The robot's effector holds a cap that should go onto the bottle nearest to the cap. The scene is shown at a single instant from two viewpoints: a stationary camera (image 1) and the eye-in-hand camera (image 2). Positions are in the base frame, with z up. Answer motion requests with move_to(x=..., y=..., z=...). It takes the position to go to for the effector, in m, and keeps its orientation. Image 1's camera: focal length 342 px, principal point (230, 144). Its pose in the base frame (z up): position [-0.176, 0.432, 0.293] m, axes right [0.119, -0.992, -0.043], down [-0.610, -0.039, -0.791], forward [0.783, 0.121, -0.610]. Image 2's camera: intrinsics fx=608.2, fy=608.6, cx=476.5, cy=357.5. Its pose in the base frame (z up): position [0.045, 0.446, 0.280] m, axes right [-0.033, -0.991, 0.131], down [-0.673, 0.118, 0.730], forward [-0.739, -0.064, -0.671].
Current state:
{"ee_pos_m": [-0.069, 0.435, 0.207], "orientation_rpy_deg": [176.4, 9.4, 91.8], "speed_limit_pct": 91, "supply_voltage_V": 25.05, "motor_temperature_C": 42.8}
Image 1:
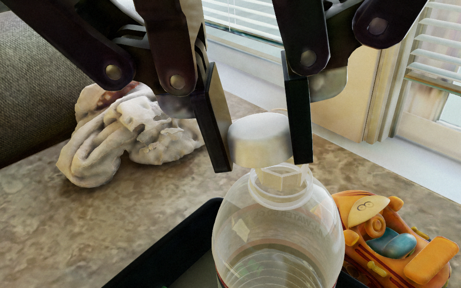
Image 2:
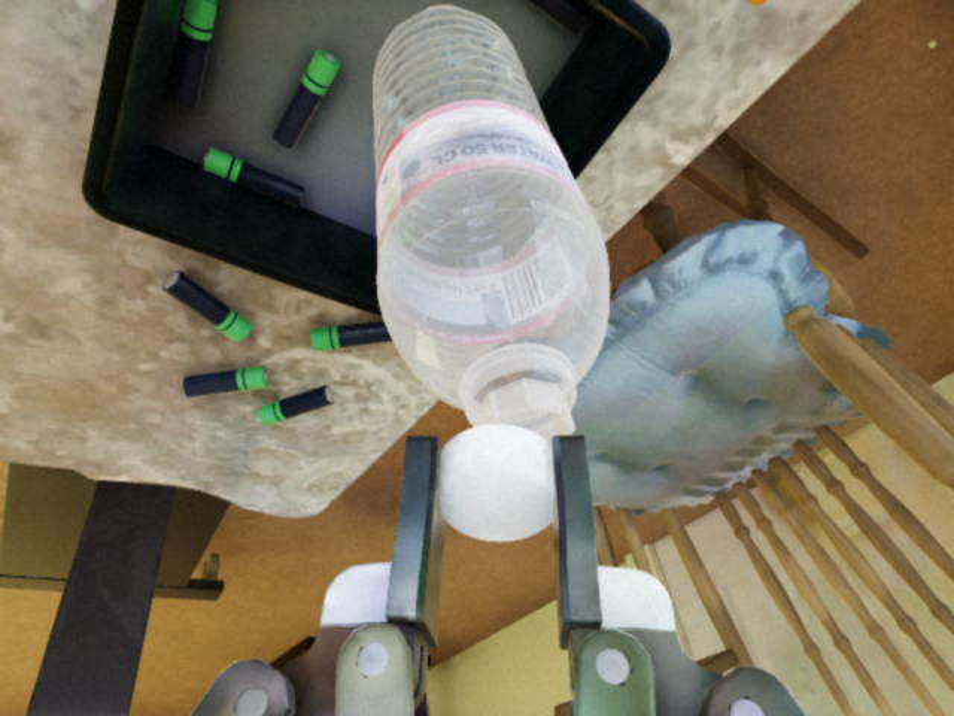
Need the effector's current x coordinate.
-0.069

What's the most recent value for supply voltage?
25.05 V

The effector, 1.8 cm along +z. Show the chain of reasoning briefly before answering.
Now at [-0.069, 0.435, 0.207]
Move by [0.000, 0.000, 0.018]
x: -0.069 + 0.000 = -0.069
y: 0.435 + 0.000 = 0.435
z: 0.207 + 0.018 = 0.225
Answer: move_to(x=-0.069, y=0.435, z=0.225)

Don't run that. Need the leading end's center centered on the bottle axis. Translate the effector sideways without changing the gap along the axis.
move_to(x=-0.067, y=0.427, z=0.207)
